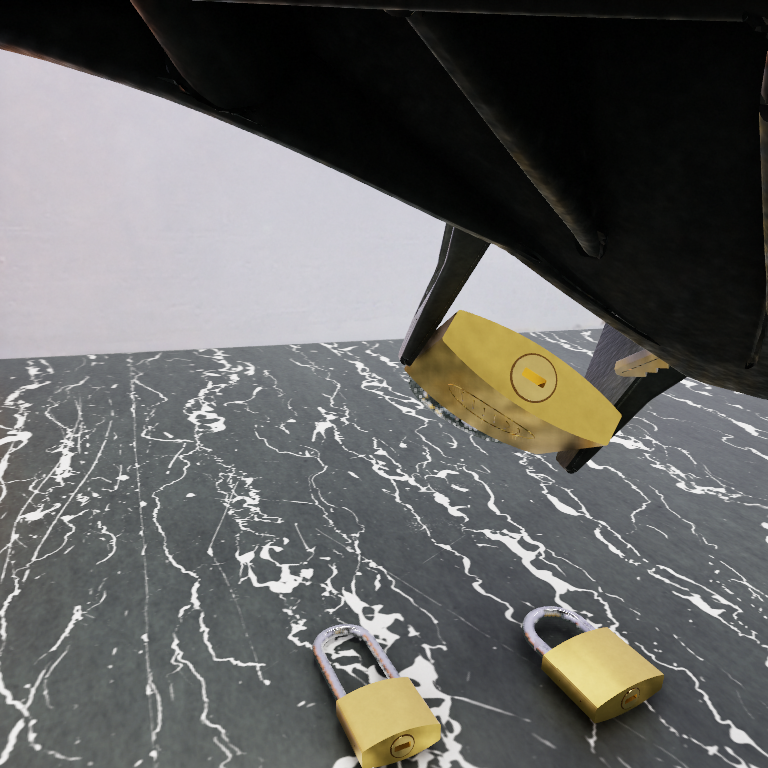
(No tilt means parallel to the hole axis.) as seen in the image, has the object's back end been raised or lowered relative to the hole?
it's been raised.

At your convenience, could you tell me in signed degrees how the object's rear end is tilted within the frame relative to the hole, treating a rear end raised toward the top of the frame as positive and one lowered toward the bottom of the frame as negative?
+2°

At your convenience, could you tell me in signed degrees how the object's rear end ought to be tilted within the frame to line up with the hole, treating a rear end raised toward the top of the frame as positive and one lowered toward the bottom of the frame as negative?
-2°

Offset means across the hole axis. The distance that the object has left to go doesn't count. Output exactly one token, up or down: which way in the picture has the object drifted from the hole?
down

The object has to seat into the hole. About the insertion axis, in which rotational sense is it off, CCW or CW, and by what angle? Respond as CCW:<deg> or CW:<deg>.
CCW:14

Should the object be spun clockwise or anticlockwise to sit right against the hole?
clockwise

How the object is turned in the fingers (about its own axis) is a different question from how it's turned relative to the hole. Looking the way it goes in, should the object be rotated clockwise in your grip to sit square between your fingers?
Yes

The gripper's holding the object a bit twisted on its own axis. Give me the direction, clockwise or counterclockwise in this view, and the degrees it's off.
Counterclockwise, 15°
